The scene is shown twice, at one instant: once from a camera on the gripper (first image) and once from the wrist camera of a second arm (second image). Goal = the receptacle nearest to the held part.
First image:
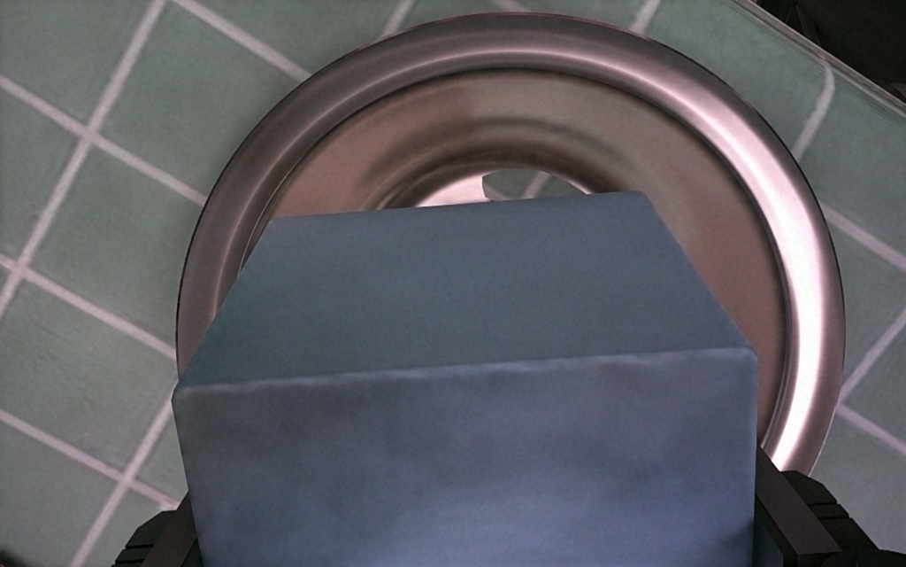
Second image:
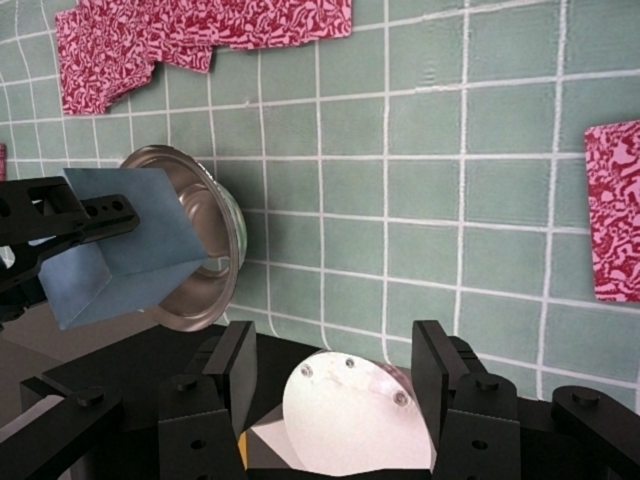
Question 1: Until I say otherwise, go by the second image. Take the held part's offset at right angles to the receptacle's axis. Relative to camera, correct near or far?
Far

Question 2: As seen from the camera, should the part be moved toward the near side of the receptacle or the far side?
far

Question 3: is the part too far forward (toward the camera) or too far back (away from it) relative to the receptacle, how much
too far forward, 8 mm

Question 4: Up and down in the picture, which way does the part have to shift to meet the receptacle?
Down

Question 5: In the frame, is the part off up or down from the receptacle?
up

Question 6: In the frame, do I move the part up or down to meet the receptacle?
down

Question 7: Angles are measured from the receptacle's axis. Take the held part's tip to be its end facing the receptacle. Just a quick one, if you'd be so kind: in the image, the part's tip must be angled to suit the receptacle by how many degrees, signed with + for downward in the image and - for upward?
-4.7°
